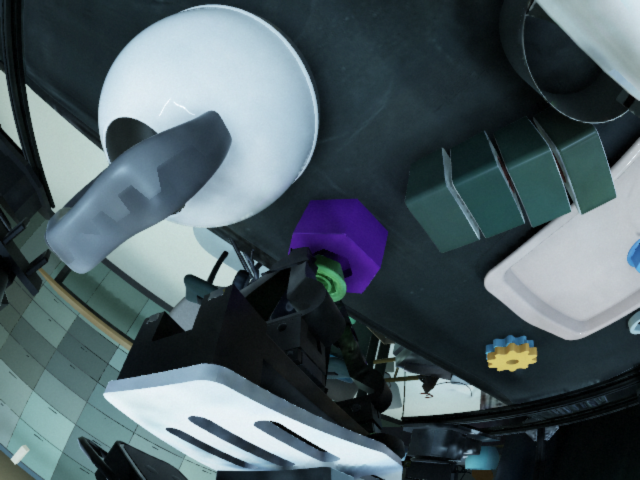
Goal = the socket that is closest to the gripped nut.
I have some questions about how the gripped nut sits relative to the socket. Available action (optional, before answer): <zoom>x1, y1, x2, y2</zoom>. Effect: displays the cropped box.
<zoom>290, 220, 390, 320</zoom>
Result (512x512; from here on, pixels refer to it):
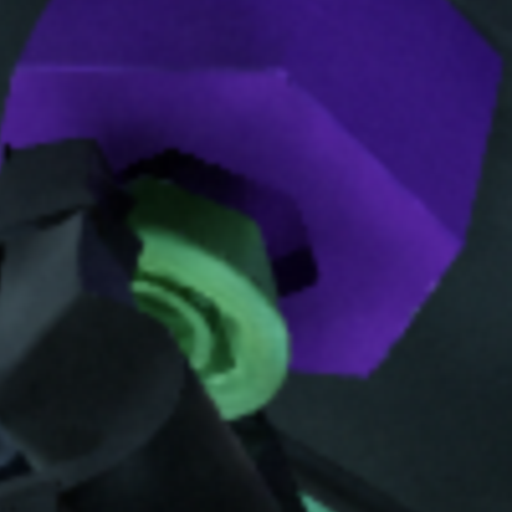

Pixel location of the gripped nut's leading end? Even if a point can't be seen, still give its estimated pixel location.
[175, 255]

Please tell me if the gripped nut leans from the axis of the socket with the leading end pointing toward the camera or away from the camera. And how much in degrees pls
away, 5 degrees

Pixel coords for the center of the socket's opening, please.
[204, 235]

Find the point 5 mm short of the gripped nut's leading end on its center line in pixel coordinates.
[163, 284]

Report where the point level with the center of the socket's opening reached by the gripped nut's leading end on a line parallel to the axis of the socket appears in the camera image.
[181, 240]

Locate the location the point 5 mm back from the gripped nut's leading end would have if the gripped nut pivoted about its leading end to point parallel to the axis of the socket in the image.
[163, 287]

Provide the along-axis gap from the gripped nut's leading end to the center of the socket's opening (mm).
2.5 mm

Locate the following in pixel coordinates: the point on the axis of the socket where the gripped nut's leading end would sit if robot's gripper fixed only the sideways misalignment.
[198, 250]
